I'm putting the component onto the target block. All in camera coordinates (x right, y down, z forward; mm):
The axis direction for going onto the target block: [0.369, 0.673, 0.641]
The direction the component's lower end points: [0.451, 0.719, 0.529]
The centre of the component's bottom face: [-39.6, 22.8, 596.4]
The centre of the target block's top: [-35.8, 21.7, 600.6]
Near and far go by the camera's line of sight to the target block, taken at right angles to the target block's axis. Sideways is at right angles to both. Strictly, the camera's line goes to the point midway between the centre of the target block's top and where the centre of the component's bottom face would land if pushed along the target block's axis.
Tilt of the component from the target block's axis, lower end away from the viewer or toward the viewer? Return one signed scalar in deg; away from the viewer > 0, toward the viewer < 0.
-8
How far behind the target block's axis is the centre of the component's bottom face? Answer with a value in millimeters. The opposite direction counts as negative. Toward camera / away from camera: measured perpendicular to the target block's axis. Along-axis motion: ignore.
-2
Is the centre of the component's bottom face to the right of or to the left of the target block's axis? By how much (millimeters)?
left, 4 mm
